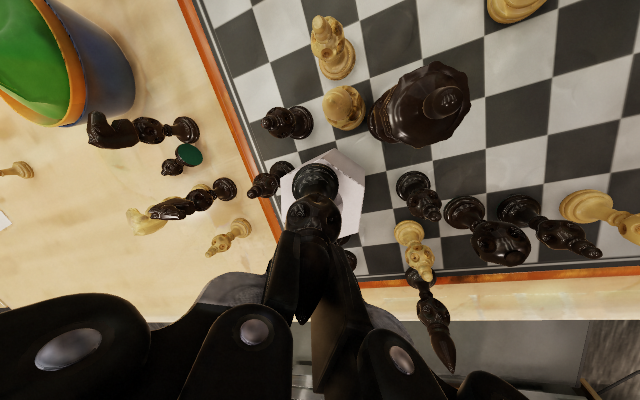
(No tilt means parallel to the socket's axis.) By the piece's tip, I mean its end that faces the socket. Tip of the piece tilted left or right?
Left

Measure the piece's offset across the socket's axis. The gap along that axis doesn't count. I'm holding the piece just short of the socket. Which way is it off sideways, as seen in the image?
Left.

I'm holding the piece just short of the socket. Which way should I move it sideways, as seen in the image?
Right.

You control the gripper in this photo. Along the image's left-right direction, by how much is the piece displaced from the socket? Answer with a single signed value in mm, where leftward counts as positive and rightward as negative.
+1.3 mm

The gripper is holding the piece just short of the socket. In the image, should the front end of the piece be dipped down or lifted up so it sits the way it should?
down

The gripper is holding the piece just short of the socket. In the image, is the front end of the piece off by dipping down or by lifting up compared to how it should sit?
up

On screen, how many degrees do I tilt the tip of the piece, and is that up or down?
6°, down

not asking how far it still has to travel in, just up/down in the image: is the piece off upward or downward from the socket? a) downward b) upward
b
